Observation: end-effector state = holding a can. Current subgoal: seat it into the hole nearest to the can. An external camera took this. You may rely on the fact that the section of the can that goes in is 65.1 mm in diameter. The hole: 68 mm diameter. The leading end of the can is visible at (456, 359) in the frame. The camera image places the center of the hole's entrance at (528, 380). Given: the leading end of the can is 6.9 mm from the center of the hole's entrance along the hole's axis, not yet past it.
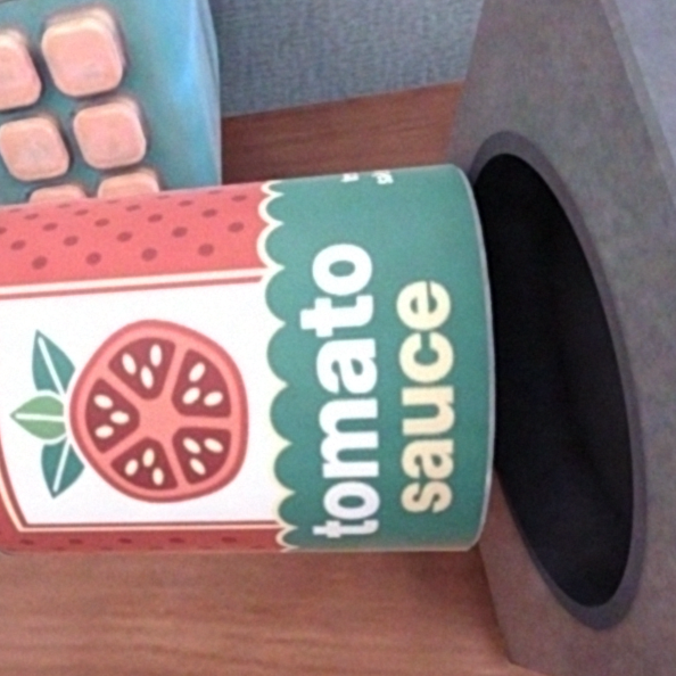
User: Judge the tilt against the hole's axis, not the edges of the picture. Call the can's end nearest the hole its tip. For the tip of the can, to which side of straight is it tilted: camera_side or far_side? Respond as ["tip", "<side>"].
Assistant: ["tip", "camera_side"]
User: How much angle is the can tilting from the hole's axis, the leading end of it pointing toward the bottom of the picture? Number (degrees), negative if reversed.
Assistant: 8
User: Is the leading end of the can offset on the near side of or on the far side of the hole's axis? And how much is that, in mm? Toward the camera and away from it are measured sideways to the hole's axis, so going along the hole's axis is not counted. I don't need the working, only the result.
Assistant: Far side, 14.4 mm
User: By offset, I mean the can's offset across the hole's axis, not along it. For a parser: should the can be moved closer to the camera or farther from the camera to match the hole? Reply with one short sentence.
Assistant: It should be moved closer to the camera.
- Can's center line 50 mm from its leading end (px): (174, 373)
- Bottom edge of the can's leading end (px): (464, 547)
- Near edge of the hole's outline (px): (619, 370)
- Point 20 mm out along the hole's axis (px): (396, 404)
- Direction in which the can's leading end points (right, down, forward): [0.98, -0.04, -0.18]
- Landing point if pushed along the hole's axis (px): (497, 351)
